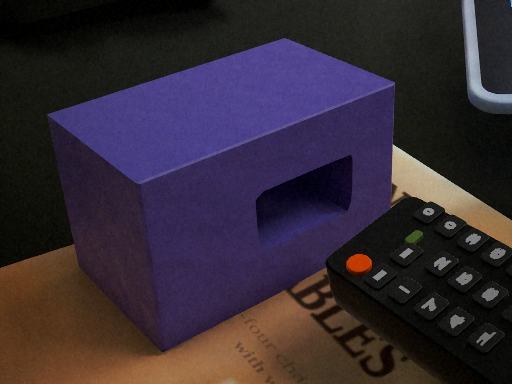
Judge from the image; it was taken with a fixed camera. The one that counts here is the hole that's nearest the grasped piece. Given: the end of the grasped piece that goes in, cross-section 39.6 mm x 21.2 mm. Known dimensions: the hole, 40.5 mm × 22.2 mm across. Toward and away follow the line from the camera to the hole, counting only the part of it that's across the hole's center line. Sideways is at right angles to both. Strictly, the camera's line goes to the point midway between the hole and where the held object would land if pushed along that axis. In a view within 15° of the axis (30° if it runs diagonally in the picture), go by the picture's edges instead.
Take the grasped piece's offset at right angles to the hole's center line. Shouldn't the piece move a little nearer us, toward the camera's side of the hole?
Yes

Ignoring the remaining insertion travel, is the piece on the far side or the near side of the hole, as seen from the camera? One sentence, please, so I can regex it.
It is on the far side.

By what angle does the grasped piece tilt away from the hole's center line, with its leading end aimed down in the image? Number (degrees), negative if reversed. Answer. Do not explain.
-1

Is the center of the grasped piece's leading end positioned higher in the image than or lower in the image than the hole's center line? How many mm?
1.4 mm lower

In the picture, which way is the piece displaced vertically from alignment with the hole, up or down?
Down

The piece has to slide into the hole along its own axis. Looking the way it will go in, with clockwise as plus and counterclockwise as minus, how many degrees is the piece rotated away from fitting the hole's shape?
-12°

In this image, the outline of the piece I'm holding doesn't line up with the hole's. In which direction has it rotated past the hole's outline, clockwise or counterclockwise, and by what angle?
Counterclockwise, 12°.

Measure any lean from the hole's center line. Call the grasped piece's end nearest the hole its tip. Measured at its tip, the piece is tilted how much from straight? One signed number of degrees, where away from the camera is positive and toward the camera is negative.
-4°

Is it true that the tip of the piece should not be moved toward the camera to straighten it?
Yes

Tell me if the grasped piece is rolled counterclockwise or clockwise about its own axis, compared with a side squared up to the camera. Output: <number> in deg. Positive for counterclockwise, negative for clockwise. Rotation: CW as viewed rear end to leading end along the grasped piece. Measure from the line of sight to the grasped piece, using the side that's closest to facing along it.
-33

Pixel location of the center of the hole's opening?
(306, 202)

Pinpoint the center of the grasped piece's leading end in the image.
(368, 246)

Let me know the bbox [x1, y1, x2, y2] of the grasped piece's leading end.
[323, 195, 409, 294]

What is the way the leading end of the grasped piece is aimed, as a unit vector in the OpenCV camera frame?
[-0.62, -0.42, 0.66]

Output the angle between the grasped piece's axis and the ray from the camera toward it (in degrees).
57

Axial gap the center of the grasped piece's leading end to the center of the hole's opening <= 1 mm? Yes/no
no

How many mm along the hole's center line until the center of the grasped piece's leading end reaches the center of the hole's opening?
28.6 mm

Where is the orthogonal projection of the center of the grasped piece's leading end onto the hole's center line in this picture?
(366, 239)

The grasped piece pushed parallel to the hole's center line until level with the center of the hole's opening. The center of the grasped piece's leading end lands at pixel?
(309, 209)
